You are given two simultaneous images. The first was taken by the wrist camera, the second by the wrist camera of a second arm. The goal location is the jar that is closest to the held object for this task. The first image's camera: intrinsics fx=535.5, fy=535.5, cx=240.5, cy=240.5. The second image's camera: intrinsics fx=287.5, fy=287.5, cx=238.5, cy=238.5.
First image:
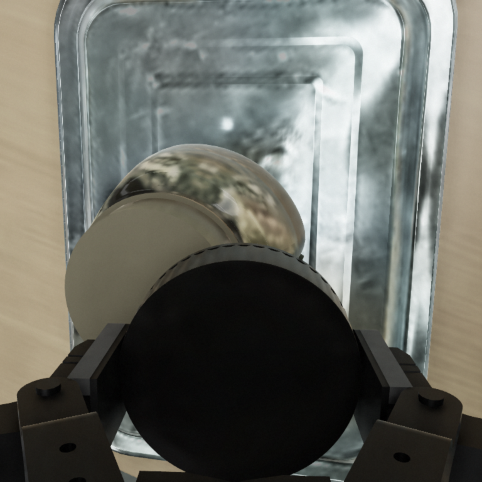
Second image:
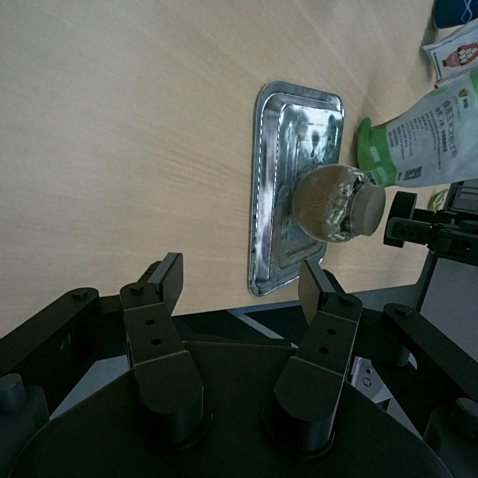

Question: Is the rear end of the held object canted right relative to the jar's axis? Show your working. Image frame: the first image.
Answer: Leading end at [241, 347]
10 mm back along its center line: [241, 362]
If it were straight, that would be at [234, 361]
The difference has a component of 6.4 px right
At about 3.58 px/mm, that's 6.4 / 3.58 = 1.8 mm
Its rear end leans asin(1.8 / 10) = 10° that way, so its leading end points left
Final answer: yes
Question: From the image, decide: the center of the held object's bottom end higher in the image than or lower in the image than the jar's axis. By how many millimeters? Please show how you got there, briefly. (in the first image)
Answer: Leading end at [241, 347], jar at [145, 296]
Gap along the axis ≈ 7.2 mm
Pushed straight on, it lands at [246, 338]
Its miss has a component of 35.8 px down in the image
Scale that way ≈ 3.09 px/mm
Offset = 35.8 / 3.09 = 11.6 mm
Final answer: lower, 11.6 mm
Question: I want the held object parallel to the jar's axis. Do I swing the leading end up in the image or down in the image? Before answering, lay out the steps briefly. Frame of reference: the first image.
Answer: Leading end at [241, 347]
10 mm back along its center line: [241, 362]
If it were straight, that would be at [234, 361]
The difference has a component of 0.9 px down in the image
At about 3.42 px/mm, that's 0.9 / 3.42 = 0.3 mm
Its rear end leans asin(0.3 / 10) = 2° that way, so its leading end points up in the image
Final answer: down
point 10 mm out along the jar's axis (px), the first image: [132, 305]
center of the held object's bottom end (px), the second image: [390, 218]
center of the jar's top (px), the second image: [375, 211]
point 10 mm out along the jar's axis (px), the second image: [384, 213]
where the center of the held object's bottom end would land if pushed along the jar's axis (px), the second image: [384, 216]
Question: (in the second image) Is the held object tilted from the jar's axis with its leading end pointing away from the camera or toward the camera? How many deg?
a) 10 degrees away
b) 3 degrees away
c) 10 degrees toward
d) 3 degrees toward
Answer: c
